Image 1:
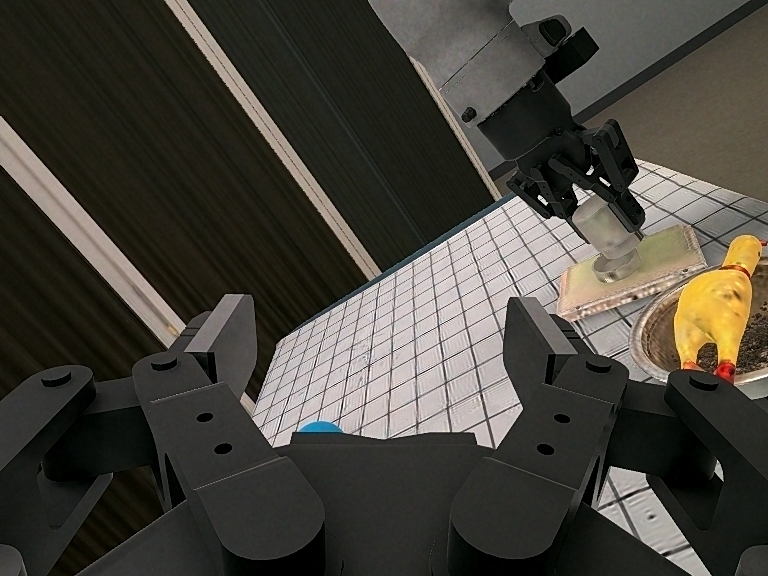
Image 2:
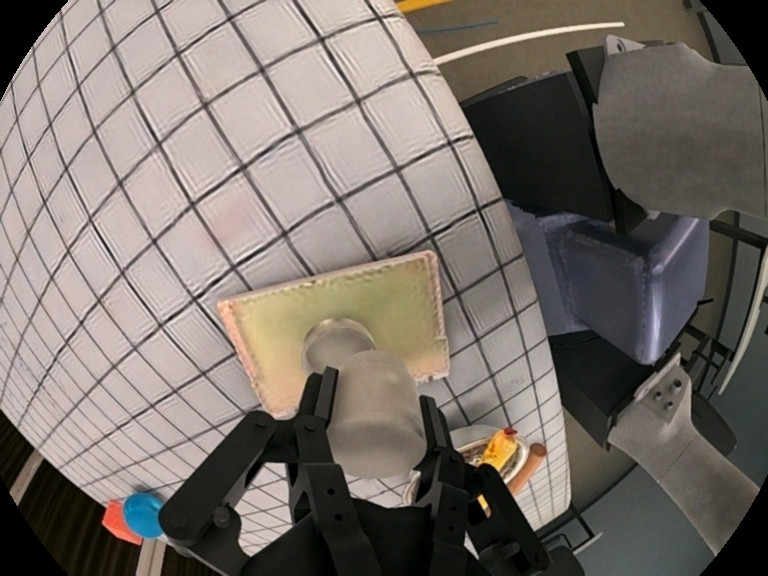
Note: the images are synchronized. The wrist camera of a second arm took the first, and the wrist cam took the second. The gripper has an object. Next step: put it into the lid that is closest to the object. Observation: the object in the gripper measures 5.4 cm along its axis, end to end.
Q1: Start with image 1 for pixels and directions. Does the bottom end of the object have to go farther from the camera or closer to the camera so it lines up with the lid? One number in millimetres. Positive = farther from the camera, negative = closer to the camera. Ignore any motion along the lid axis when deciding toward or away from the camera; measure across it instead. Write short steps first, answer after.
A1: Image 1: leading end at x=624, y=244, lid at x=613, y=259
Image 2: leading end at x=373, y=379, lid at x=339, y=361
Let g be the gap along the axis, d the offset away from image 1's camera, and s the offset to the right in image 1
s ≈ 15.4 mm
In image 1 it looks 8.1 mm out along the axis: 0.89 g + 0.46 d - 0.01 s = 8.1
In image 2 it looks 13.1 mm out along the axis: 0.58 g - 0.77 d - 0.26 s = 13.1
Solving: g = 14.9 mm, d = -11.0 mm
Answer: +11.0
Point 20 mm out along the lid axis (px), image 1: x=605, y=243
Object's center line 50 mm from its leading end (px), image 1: x=594, y=207
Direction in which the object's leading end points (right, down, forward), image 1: [0.68, 0.71, 0.19]
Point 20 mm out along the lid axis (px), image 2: x=342, y=381
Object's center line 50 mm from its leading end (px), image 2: x=373, y=448
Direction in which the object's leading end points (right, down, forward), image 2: [-0.03, -0.38, 0.93]
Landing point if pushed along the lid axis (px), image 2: x=369, y=364
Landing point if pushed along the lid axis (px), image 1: x=630, y=256
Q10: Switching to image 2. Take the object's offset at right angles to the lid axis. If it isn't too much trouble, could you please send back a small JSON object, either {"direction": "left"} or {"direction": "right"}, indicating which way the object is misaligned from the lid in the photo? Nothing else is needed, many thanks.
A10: {"direction": "right"}
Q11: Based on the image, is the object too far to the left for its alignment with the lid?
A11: No
